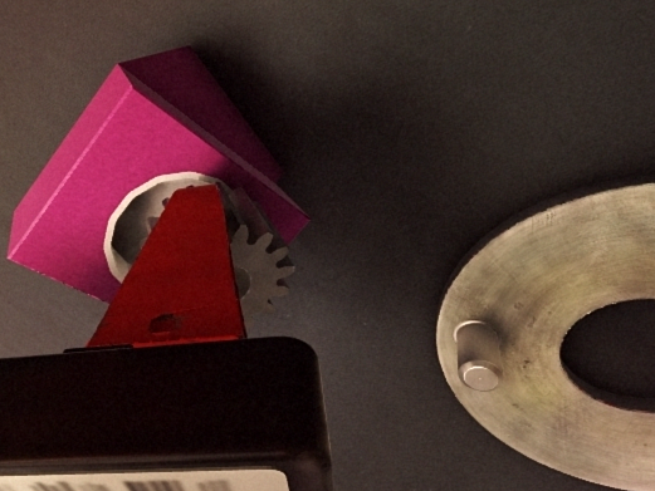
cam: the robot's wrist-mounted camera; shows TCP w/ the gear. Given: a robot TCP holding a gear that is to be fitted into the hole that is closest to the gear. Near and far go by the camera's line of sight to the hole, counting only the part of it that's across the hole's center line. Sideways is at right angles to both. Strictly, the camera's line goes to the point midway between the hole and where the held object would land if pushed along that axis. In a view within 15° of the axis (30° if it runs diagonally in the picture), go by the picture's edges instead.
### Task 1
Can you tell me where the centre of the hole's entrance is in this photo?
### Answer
(179, 240)
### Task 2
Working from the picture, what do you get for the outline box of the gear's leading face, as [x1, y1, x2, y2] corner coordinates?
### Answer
[140, 181, 263, 286]
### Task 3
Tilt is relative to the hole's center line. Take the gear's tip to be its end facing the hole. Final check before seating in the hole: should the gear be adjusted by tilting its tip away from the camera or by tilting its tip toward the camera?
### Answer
It should be adjusted by tilting its tip 4° away from the camera.
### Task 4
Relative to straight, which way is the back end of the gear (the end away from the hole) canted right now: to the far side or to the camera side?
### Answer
Far side
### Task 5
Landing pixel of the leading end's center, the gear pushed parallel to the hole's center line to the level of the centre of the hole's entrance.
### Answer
(199, 230)
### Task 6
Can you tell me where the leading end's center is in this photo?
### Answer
(203, 237)
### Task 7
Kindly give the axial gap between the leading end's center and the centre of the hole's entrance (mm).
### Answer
4.6 mm
